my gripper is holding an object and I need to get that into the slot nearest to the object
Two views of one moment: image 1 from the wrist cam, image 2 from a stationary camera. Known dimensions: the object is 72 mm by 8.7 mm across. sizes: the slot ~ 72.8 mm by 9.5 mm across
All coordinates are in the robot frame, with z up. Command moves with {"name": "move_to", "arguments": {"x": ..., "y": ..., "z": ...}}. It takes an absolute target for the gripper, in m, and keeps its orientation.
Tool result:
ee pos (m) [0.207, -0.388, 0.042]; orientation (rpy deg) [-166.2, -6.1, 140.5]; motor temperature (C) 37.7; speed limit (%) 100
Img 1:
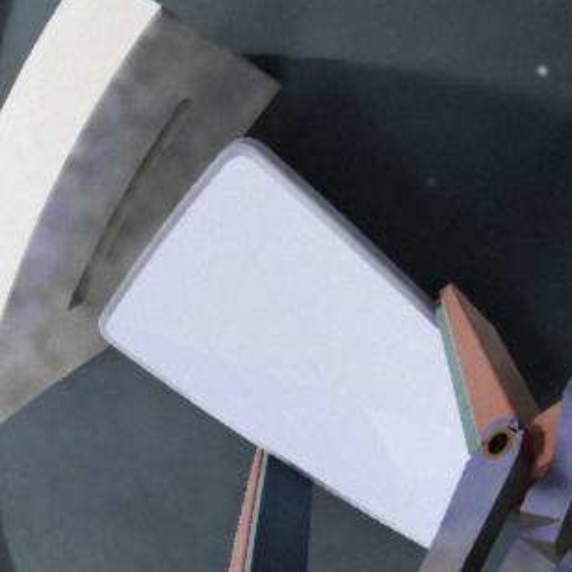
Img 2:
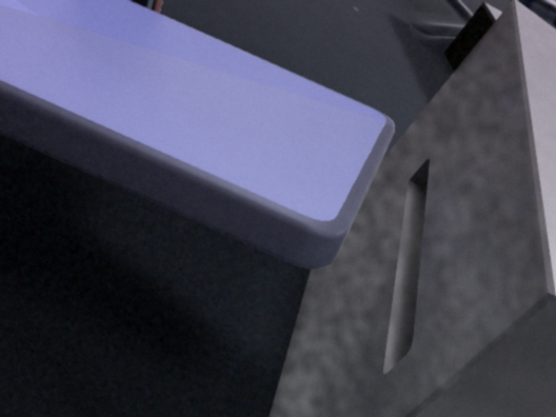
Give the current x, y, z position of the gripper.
[0.207, -0.388, 0.042]
